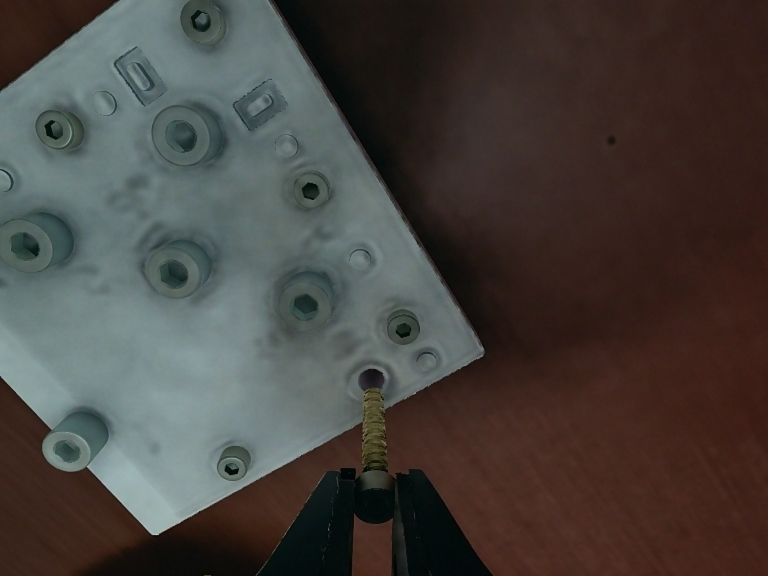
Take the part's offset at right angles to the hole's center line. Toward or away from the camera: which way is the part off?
Toward the camera
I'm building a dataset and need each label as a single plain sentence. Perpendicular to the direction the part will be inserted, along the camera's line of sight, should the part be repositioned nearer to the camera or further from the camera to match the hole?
It should be repositioned further from the camera.
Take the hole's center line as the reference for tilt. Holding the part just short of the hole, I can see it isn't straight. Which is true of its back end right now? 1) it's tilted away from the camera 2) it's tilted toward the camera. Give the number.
1
